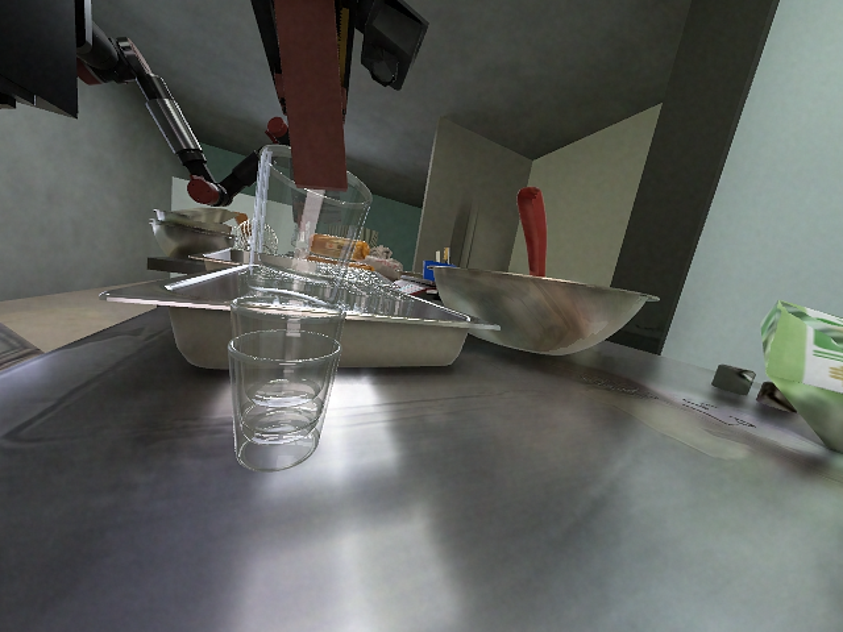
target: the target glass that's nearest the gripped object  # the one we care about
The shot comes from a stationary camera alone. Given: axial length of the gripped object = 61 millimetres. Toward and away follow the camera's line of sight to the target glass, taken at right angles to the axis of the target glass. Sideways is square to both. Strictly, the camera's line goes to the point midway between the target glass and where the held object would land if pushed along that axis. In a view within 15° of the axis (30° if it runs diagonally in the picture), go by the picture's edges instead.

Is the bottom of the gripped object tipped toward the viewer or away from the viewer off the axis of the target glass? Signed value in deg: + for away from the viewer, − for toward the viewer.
-4

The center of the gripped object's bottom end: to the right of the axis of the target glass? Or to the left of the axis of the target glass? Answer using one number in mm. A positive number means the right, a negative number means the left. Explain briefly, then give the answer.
Bottom at (293, 296), target glass at (294, 305)
Gap along the axis ≈ 4.3 mm
Pushed straight in, it lands at (292, 305)
Its miss has a component of 1.1 px to the left
Scale that way ≈ 2.21 px/mm
Offset = 1.1 / 2.21 = 0.5 mm
Final answer: -0.5

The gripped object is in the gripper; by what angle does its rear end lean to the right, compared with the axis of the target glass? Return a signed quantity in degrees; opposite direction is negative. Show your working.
Bottom at (293, 296)
50 mm back along its center line: (315, 199)
If it were straight, that would be at (303, 193)
The difference has a component of 13.3 px to the right
At about 2.32 px/mm, that's 13.3 / 2.32 = 5.7 mm
Its rear end leans asin(5.7 / 50) = 7° that way, so its bottom points to the left
Final answer: +7
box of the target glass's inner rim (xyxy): [235, 296, 342, 316]
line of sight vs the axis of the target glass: 80°
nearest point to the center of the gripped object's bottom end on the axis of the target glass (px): (294, 297)
